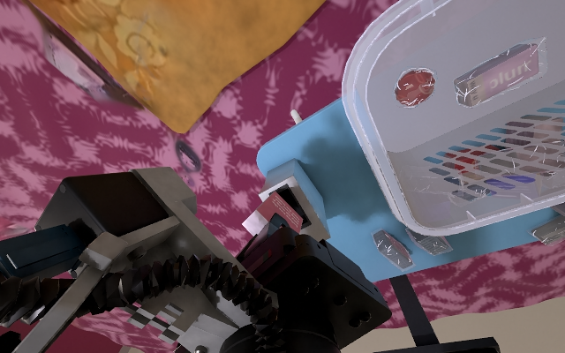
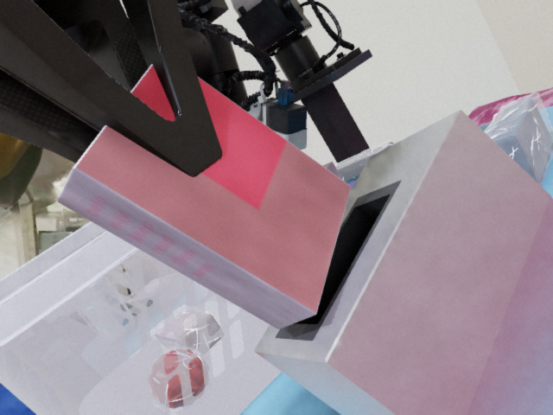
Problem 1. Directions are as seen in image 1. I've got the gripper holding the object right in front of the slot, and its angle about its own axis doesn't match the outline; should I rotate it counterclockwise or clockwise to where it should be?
Rotate it 15° clockwise.

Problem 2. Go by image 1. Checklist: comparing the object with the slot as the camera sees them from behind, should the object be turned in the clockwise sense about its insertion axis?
Yes

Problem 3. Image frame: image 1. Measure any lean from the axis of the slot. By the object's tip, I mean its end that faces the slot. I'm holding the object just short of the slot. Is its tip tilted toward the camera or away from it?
Away from the camera.

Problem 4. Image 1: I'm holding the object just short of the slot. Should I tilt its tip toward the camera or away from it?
Toward the camera.

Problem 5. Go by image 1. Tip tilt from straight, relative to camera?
4° away from the camera.

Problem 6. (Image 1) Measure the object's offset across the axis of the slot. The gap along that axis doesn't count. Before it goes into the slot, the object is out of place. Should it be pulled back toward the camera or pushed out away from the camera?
Pushed out

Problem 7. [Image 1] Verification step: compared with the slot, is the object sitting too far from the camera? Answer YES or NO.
NO

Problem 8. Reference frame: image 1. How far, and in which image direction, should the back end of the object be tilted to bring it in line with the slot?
6° to the right

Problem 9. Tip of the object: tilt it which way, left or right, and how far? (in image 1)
6° to the left

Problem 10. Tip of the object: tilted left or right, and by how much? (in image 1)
Right by 6°

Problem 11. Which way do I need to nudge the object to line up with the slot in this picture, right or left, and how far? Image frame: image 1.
Right, 8.1 mm

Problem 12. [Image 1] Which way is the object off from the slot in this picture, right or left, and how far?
Left, 8.1 mm

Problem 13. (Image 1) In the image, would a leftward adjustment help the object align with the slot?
No
